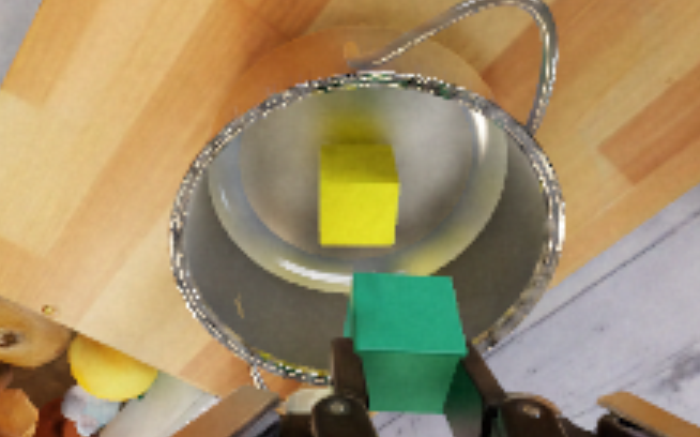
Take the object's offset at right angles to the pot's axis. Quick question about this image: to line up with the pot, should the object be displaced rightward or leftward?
It should be displaced leftward.
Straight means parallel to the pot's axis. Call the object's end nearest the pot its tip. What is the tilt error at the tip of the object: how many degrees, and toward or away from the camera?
4.4° toward the camera
